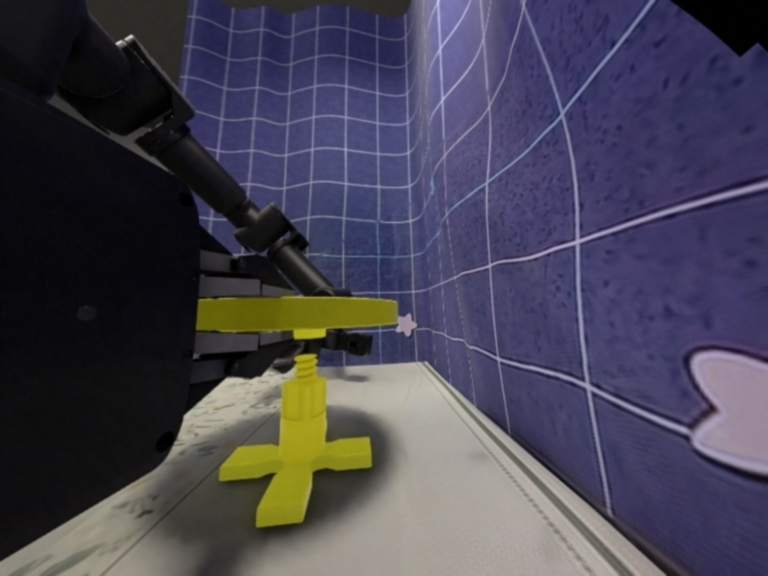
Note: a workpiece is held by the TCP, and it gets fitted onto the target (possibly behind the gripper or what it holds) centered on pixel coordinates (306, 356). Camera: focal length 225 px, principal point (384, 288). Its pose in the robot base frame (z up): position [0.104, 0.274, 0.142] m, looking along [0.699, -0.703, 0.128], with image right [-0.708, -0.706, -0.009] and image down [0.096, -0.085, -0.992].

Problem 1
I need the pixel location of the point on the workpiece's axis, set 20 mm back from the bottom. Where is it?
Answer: (305, 317)
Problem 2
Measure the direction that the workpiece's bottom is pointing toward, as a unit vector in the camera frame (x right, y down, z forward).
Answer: [0.02, 0.99, -0.12]
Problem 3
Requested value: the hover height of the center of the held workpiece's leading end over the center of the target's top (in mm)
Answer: 18
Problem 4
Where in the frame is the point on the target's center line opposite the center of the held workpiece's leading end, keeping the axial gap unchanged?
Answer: (307, 337)
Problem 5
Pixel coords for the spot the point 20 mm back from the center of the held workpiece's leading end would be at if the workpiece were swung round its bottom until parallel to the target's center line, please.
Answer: (305, 317)
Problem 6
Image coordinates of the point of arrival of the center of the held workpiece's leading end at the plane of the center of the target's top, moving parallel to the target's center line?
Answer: (304, 354)
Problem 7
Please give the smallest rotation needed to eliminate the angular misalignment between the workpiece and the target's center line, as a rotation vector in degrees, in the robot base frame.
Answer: [1, 0, 0]
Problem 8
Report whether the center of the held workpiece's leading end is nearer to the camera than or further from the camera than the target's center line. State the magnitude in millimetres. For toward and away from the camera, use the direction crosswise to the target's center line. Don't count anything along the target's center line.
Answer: Hard to tell from this view: somewhere between 1 mm nearer and 25 mm further. A closer look or another angle would help.
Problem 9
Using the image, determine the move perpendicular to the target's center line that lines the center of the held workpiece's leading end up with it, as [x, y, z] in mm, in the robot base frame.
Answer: [-8.4, 1.9, 0.0]
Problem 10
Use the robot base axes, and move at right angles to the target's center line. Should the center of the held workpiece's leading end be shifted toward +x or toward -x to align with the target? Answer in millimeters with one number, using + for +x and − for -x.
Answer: -8
